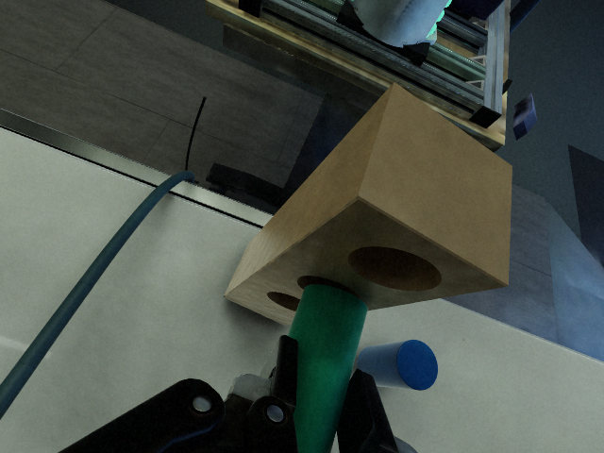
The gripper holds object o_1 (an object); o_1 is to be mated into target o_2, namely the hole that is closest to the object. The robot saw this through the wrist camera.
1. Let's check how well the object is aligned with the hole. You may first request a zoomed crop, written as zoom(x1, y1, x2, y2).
zoom(240, 223, 470, 453)
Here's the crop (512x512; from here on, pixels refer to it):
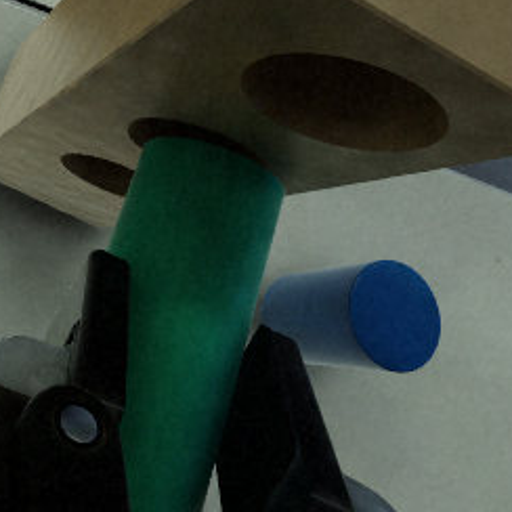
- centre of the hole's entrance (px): (196, 152)
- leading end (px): (213, 168)
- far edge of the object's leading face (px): (206, 187)
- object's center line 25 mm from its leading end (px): (174, 292)
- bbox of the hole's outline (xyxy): [127, 117, 269, 184]
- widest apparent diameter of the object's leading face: 148 px
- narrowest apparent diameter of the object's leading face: 44 px
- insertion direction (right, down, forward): [0.33, -0.82, 0.47]
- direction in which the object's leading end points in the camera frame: [0.34, -0.82, 0.46]
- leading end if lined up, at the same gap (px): (193, 164)
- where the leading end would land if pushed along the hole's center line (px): (217, 156)
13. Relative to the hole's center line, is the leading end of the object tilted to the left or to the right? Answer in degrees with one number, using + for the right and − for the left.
0.5
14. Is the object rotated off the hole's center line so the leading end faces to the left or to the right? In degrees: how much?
right, 0.5 degrees
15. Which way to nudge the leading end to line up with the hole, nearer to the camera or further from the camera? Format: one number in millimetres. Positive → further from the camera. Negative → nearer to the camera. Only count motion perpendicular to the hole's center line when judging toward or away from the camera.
1.8
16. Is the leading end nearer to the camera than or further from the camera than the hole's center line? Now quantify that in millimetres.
nearer, 1.8 mm
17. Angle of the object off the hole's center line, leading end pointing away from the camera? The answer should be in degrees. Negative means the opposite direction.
-0.6
